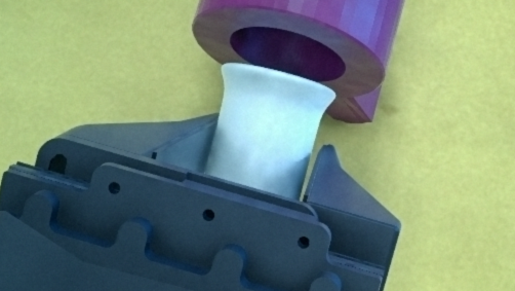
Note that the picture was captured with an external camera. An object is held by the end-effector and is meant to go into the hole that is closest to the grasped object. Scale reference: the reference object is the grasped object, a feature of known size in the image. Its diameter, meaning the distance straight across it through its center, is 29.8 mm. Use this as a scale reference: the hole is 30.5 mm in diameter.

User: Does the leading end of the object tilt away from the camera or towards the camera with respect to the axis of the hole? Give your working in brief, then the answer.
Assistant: If it were straight, the object would be seen about 68° from end-on
It's seen about 83° from end-on
Its back end leans 83 - 68 = 15° away from the camera, so its leading end points towards the camera
=> towards
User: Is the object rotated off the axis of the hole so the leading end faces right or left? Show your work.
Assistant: Leading end at (279, 77)
20 mm back along its center line: (260, 154)
If it were straight, that would be at (259, 149)
The difference has a component of 2.3 px right
At about 3.98 px/mm, that's 2.3 / 3.98 = 0.6 mm
Its back end leans asin(0.6 / 20) = 2° that way, so its leading end points left
=> left
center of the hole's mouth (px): (287, 55)
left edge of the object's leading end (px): (222, 63)
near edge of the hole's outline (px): (294, 32)
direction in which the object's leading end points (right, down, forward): [0.24, -0.97, 0.07]
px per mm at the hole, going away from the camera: 1.5
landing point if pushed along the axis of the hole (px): (286, 55)
